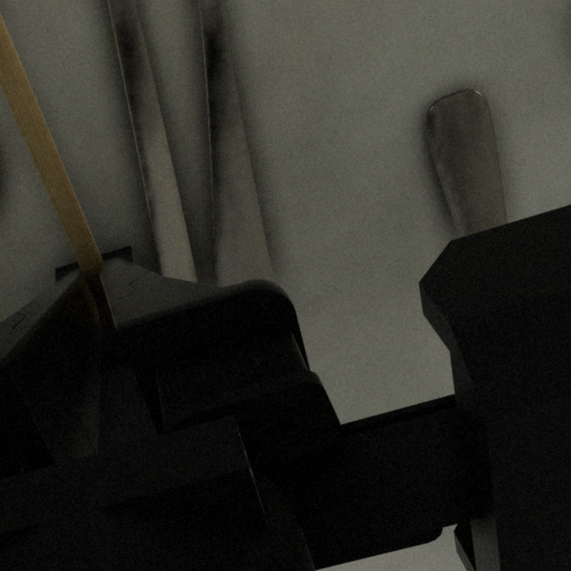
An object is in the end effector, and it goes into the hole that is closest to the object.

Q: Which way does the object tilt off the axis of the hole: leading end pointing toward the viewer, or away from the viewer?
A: away
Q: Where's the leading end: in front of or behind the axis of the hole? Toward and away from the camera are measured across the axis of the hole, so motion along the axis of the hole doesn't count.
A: in front
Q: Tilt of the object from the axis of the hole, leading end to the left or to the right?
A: right
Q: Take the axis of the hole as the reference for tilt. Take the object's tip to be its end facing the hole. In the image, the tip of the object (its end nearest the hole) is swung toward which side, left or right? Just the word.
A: right
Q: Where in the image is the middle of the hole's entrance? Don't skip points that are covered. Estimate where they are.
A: [113, 316]
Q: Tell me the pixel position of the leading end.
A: [114, 318]
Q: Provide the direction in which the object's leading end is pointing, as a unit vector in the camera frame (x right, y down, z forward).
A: [0.32, 0.73, 0.60]
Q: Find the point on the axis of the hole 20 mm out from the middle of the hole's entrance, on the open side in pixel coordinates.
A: [90, 255]
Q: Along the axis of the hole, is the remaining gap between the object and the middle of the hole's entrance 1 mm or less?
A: yes
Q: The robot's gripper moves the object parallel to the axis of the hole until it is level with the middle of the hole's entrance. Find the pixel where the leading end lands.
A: [115, 319]
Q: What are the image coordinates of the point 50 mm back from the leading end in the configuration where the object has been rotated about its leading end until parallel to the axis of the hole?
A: [51, 152]
